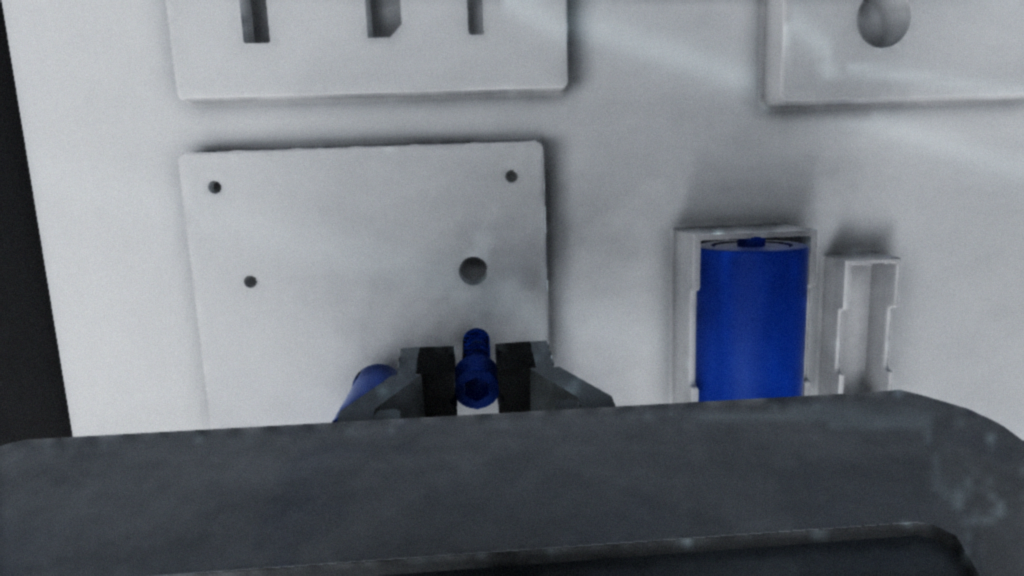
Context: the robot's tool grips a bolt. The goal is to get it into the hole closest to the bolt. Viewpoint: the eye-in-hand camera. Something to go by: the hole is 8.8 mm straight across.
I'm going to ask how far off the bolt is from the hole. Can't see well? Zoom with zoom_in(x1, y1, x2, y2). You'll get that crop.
zoom_in(390, 210, 600, 420)
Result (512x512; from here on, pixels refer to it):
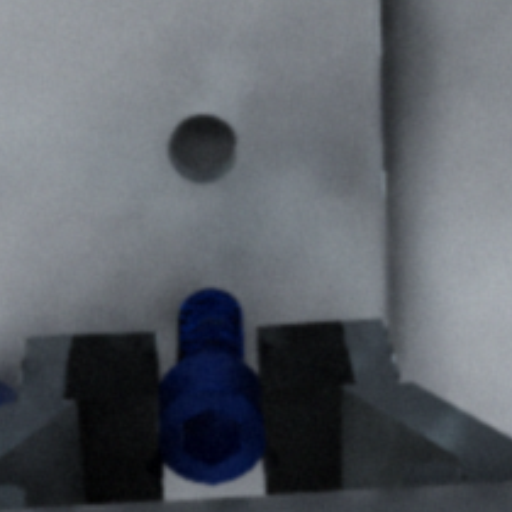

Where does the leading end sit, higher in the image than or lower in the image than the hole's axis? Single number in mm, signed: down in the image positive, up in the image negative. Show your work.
Leading end at (210, 314), hole at (203, 148)
Gap along the axis ≈ 9.4 mm
Pushed straight in, it lands at (209, 297)
Its miss has a component of 148.2 px down in the image
Scale that way ≈ 7.48 px/mm
Offset = 148.2 / 7.48 = 19.8 mm
Answer: 19.8

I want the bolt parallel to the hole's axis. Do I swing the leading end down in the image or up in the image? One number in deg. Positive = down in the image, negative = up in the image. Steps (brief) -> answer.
Leading end at (210, 314)
20 mm back along its center line: (211, 398)
If it were straight, that would be at (211, 358)
The difference has a component of 41.7 px down in the image
At about 8.45 px/mm, that's 41.7 / 8.45 = 4.9 mm
Its tail end leans asin(4.9 / 20) = 14° that way, so its leading end points up in the image
Answer: 14
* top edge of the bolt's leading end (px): (209, 286)
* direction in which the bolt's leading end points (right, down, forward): [-0.06, -0.41, 0.91]
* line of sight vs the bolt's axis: 29 degrees
